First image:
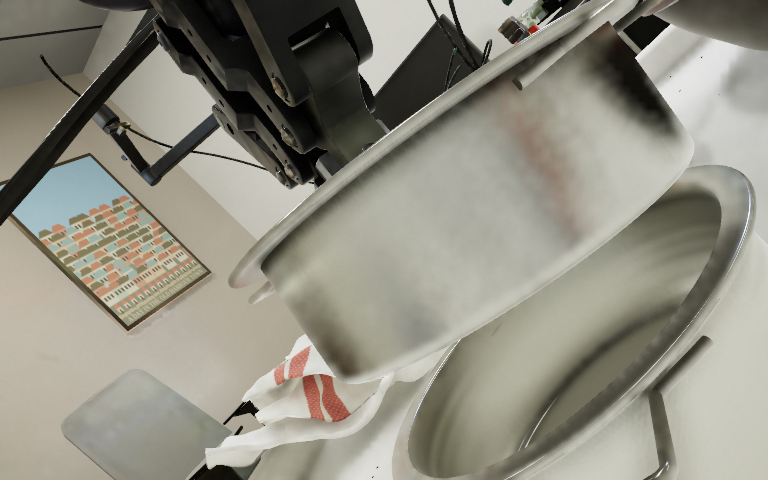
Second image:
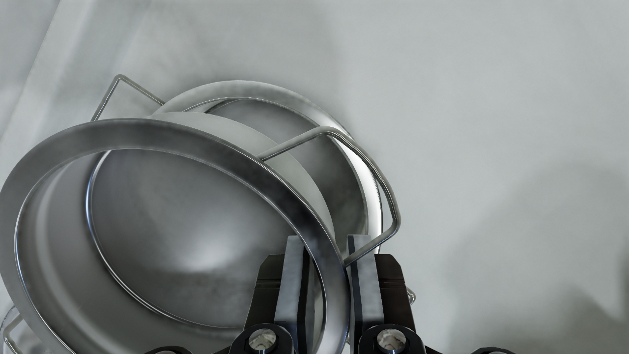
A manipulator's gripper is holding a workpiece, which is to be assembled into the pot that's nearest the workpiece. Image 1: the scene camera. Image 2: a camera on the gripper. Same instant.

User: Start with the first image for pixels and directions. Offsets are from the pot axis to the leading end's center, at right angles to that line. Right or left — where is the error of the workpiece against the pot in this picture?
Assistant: Right
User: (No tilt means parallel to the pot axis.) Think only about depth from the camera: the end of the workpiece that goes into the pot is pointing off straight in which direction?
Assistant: Toward the camera
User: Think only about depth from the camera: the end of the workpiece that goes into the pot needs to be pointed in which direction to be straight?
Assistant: Away from the camera
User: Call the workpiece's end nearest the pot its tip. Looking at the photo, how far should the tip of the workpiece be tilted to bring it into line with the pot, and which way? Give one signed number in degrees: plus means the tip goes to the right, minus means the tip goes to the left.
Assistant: 10°
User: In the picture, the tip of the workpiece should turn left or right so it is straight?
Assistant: right
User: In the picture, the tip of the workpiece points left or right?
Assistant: left
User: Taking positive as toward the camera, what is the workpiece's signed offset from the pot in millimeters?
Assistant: +7.3 mm
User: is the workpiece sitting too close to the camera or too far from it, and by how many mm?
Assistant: too close to the camera, 7.3 mm
